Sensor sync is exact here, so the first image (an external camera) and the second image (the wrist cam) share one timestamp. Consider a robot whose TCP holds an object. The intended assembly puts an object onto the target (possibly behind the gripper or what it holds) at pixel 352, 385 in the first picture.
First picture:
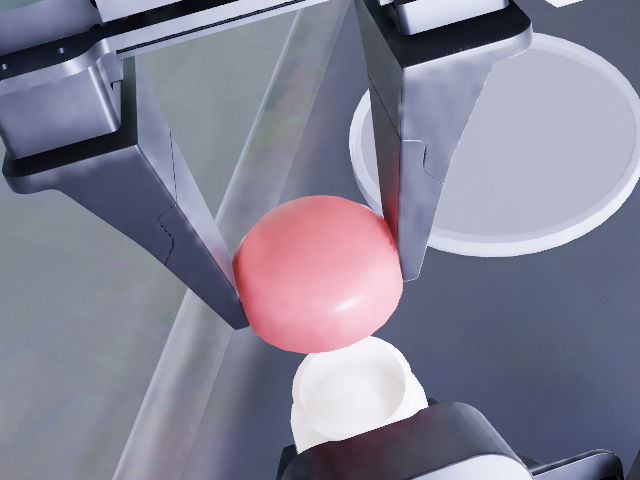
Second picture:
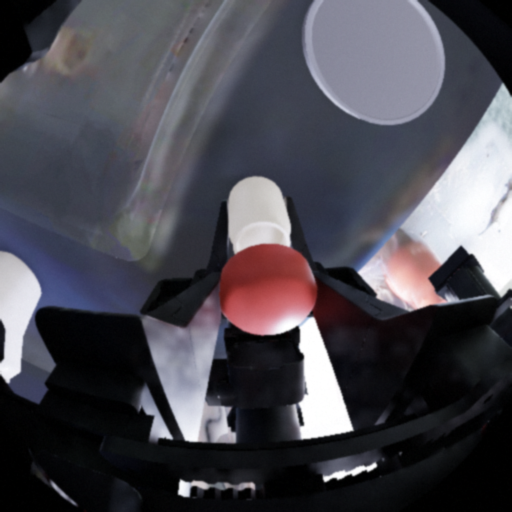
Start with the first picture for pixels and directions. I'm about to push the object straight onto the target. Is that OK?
No. Swing the object's back end 5.5° nearer to the camera, pivoting on its leading end. Move the object 2 mm to the right and 8 mm nearer to the camera. Then push it straight on.
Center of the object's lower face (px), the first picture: (321, 288)
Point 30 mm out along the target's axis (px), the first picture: (337, 325)
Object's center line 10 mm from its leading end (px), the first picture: (314, 262)
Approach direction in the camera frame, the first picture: [0.15, 0.62, 0.77]
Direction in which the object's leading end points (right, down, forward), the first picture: [0.18, 0.69, 0.71]
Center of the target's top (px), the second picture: (261, 246)
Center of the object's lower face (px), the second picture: (266, 282)
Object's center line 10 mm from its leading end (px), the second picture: (268, 297)
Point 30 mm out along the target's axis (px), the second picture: (266, 283)
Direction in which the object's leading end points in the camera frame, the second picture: [-0.06, -0.57, 0.82]
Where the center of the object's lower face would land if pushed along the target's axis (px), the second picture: (260, 235)
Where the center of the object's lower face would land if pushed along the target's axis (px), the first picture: (341, 364)
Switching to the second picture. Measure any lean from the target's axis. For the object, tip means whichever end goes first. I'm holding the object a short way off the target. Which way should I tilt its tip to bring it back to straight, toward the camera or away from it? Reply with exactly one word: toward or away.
toward
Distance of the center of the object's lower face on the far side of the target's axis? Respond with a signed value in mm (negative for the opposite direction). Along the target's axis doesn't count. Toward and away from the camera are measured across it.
-8
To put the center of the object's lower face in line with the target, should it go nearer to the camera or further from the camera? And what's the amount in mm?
8 mm further
